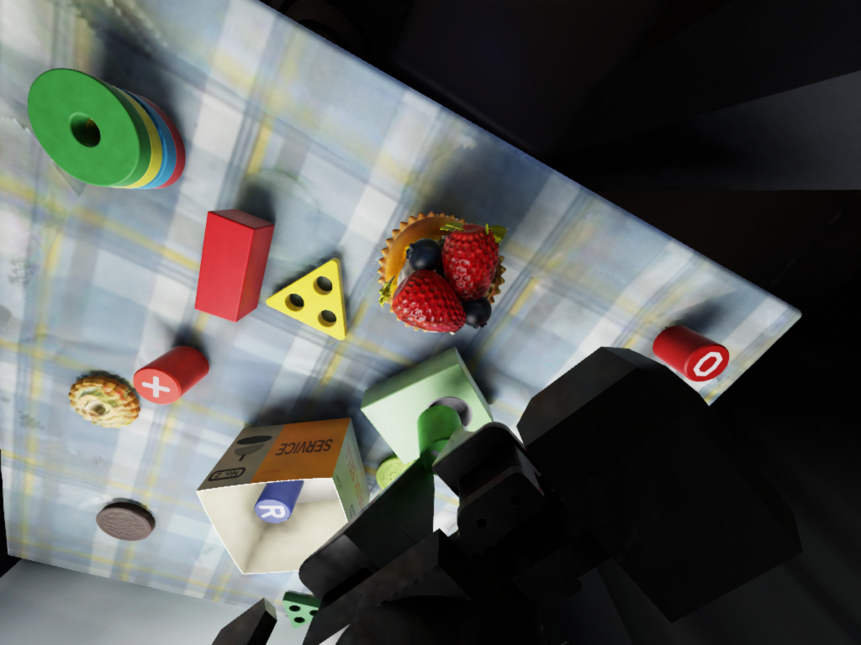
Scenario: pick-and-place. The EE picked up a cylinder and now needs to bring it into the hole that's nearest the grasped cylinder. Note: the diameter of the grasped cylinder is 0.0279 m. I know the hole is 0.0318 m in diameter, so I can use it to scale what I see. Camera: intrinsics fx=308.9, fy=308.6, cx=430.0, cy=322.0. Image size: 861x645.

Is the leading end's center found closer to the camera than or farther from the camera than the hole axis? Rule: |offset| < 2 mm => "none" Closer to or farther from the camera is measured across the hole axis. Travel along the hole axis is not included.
closer

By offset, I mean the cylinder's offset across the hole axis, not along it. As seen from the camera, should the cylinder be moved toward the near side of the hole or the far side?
far

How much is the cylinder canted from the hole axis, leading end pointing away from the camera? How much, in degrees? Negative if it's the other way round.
1

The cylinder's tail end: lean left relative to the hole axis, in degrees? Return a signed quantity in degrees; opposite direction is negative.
-4

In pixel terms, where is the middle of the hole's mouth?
x=448, y=416

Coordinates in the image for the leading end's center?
x=438, y=422

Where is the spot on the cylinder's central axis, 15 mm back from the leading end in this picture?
x=441, y=439

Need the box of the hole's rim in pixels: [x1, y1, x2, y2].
[425, 398, 470, 434]

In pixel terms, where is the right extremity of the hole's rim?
x=470, y=414

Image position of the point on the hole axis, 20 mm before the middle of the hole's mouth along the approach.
x=450, y=437

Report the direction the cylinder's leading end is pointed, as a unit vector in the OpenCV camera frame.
[-0.10, -0.37, 0.93]

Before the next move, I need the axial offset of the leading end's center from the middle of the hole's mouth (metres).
0.016

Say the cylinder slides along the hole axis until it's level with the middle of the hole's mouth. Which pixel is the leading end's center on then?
x=437, y=406

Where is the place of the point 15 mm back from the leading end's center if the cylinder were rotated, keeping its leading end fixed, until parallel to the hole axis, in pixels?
x=439, y=439
